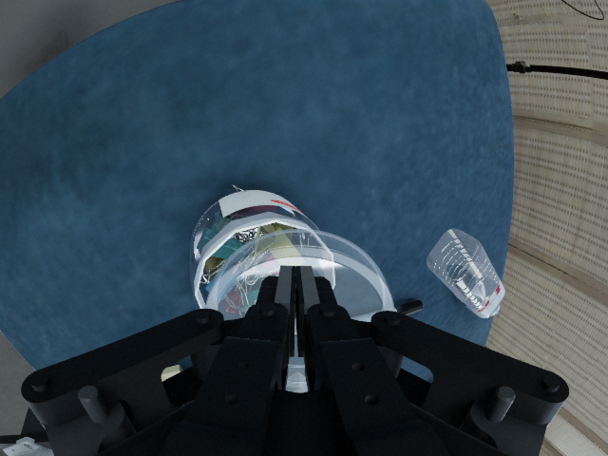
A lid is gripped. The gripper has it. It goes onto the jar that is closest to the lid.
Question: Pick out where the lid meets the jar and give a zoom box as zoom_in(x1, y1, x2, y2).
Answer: zoom_in(140, 96, 500, 456)
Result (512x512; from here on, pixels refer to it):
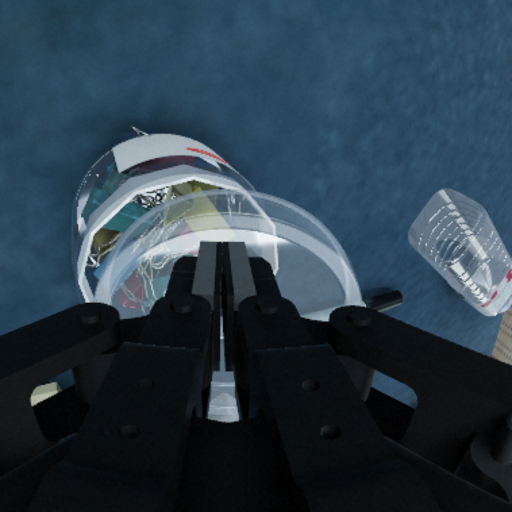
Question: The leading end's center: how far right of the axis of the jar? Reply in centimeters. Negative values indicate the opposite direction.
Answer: 1.04
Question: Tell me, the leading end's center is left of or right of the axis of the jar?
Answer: Right
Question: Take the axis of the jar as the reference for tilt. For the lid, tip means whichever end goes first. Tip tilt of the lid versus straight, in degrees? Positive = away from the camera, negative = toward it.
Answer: +8°
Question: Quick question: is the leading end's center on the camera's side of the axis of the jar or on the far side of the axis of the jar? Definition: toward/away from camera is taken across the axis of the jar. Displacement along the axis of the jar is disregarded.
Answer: Far side
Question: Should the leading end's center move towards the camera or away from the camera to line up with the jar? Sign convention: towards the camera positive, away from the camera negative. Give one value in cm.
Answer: 0.54
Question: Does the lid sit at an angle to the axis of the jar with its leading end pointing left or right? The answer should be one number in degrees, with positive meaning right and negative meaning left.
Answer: 19
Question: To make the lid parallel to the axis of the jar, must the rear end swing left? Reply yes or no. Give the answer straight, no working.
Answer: No
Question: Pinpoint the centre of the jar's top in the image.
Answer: (184, 276)
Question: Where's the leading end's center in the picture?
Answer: (227, 305)
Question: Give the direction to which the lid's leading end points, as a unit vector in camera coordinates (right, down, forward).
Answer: [-0.01, -0.36, 0.93]
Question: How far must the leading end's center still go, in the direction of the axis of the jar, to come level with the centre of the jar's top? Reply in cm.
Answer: 2.36 cm
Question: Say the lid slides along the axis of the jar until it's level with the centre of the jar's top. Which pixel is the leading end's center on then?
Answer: (209, 274)
